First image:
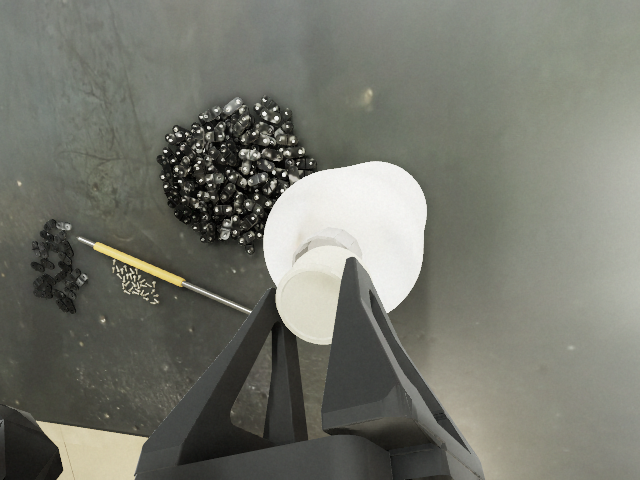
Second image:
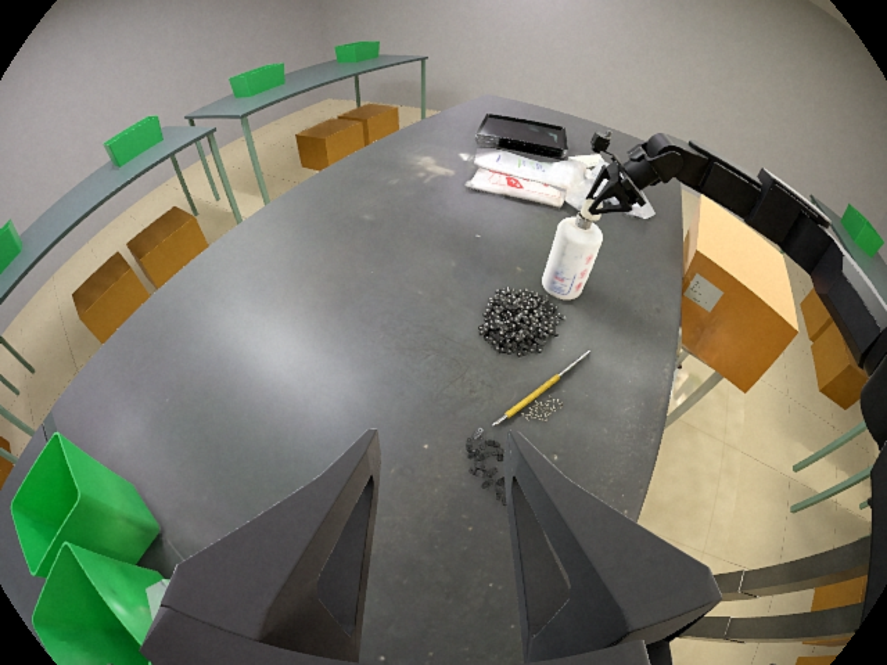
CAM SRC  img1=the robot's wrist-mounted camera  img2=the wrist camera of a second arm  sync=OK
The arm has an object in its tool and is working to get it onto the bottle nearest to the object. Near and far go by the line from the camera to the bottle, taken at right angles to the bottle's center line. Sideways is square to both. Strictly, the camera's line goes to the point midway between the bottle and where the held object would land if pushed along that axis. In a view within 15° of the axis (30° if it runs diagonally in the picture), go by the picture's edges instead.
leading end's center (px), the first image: (331, 285)
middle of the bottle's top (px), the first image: (322, 267)
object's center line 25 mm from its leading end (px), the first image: (315, 306)
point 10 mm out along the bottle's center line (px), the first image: (316, 273)
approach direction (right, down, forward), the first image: [0.27, -0.22, 0.94]
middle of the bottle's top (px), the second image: (585, 216)
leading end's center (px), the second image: (590, 215)
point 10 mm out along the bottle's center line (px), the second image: (586, 211)
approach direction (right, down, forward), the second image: [-0.02, 0.61, 0.79]
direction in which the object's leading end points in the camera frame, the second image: [-0.02, 0.59, 0.81]
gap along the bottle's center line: 3.9 mm
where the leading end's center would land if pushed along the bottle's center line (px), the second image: (589, 216)
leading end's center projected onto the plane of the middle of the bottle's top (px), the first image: (333, 282)
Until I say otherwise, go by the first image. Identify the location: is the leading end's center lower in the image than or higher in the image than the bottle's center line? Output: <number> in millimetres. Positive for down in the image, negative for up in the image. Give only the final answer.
+7.1
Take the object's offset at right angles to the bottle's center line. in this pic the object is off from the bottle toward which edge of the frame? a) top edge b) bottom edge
b
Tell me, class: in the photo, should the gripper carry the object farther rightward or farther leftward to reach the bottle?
It should carry it farther leftward.
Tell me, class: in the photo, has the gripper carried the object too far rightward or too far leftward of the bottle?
It has carried it too far rightward.
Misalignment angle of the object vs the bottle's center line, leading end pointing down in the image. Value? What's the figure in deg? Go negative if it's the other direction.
-1.0
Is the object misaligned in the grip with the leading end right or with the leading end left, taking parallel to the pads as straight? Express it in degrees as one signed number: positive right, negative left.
+0.1
